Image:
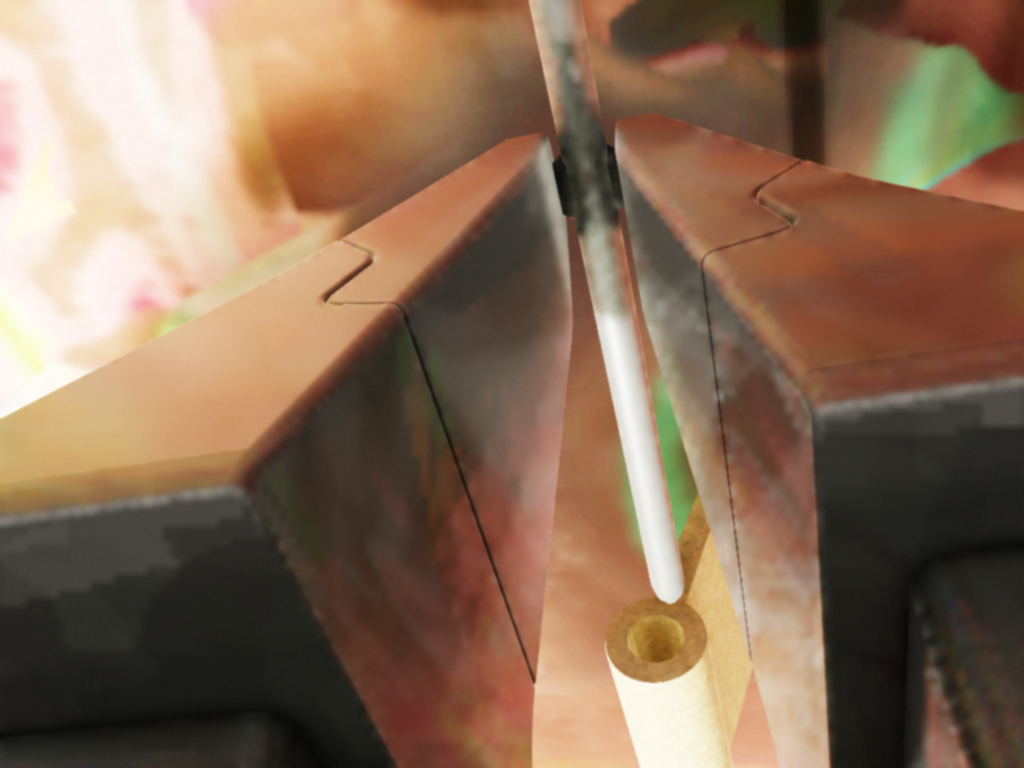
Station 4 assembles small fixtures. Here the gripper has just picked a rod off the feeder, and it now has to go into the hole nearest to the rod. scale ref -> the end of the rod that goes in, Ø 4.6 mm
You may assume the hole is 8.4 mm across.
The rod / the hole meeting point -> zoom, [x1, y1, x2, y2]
[540, 400, 820, 680]
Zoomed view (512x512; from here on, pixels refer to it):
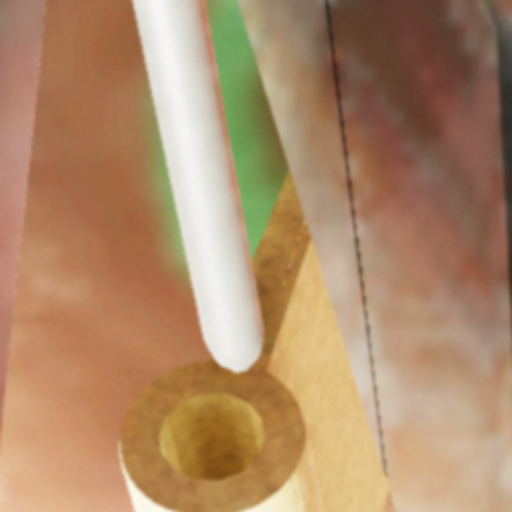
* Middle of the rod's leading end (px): [239, 363]
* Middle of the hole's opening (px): [211, 435]
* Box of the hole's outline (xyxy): [159, 393, 264, 480]
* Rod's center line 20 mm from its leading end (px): [204, 185]
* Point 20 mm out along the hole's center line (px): [173, 278]
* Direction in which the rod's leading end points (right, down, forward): [0.21, 0.74, 0.64]
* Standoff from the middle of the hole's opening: 11.3 mm
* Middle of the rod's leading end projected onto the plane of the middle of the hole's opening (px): [258, 449]
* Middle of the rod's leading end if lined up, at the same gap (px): [190, 350]

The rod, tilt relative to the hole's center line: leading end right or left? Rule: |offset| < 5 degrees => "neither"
neither

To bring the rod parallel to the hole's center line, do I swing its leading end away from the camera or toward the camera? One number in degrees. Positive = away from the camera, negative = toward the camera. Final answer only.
1

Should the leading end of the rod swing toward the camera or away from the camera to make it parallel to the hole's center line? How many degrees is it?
Away, 1 degree

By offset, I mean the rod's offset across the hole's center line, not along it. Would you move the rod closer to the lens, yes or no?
No

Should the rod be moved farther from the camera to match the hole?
Yes
